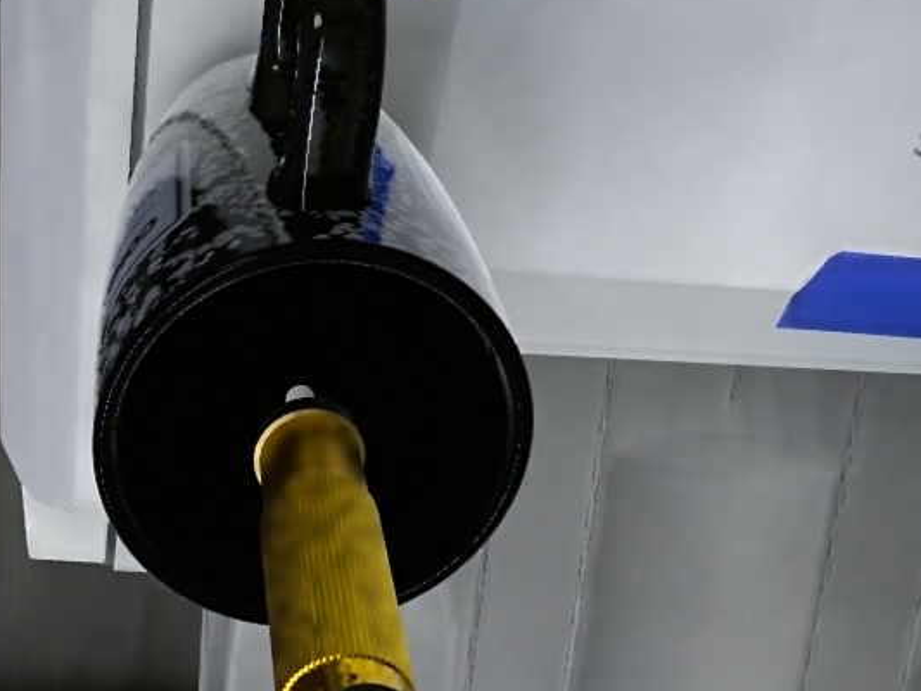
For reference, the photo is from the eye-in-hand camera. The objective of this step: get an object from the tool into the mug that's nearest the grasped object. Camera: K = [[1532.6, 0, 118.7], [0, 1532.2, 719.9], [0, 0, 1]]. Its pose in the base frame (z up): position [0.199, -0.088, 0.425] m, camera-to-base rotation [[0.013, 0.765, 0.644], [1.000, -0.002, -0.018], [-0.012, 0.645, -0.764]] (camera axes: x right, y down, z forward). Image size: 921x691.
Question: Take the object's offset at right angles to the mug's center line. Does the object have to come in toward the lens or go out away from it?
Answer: out
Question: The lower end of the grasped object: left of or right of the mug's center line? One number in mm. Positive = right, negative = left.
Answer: -0.4
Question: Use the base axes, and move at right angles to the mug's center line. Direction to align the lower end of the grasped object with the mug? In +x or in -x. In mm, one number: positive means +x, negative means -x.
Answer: 13.9
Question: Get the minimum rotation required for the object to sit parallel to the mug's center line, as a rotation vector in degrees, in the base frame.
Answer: [0, 1, 0]
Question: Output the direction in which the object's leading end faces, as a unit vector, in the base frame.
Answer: [0.02, 0.01, -1.00]
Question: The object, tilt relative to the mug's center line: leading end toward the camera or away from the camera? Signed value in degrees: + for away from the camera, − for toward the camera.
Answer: 1
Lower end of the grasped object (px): (300,397)
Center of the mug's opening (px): (311,455)
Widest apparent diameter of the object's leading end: 29 px
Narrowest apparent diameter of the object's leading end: 26 px
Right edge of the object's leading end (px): (314,394)
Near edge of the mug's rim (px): (280,266)
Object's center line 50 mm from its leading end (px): (321,537)
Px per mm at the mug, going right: 5.1
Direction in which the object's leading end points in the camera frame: [0.02, -0.63, 0.78]
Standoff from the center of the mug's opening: 2.0 mm
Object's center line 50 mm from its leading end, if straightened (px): (323,542)
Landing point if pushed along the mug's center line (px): (299,392)
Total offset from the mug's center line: 14.3 mm
